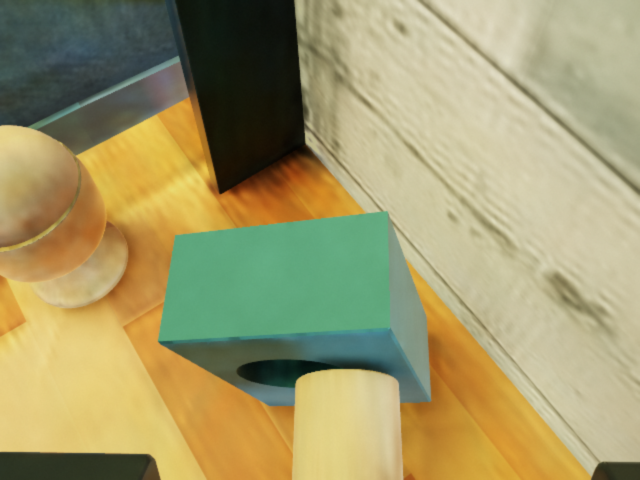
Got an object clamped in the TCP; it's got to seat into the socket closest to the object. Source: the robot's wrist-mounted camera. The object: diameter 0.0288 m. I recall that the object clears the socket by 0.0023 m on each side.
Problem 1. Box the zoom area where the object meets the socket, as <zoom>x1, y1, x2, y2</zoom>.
<zoom>160, 110, 530, 480</zoom>
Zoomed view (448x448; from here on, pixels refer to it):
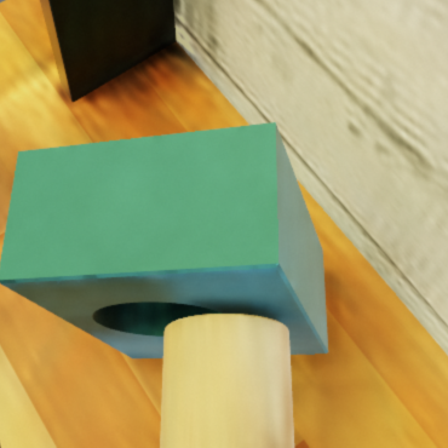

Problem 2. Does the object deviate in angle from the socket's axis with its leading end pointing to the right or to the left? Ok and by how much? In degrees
left, 0.9°

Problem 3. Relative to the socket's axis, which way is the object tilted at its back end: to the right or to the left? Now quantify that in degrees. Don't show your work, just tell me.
right, 0.9°

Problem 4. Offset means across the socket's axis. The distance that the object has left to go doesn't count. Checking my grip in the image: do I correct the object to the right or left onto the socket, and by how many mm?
Left, 15.3 mm

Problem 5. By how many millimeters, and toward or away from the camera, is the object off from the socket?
5.8 mm toward the camera.

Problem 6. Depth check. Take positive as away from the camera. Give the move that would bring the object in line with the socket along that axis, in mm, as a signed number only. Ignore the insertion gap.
+5.8

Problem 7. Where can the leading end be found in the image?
x=226, y=329

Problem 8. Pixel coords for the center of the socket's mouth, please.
x=161, y=320

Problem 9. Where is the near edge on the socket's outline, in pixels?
x=159, y=302

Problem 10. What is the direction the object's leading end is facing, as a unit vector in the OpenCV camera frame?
[0.02, -0.88, 0.47]

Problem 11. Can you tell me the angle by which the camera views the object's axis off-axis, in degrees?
75.7°

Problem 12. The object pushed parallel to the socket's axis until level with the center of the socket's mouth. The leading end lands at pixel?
x=226, y=316
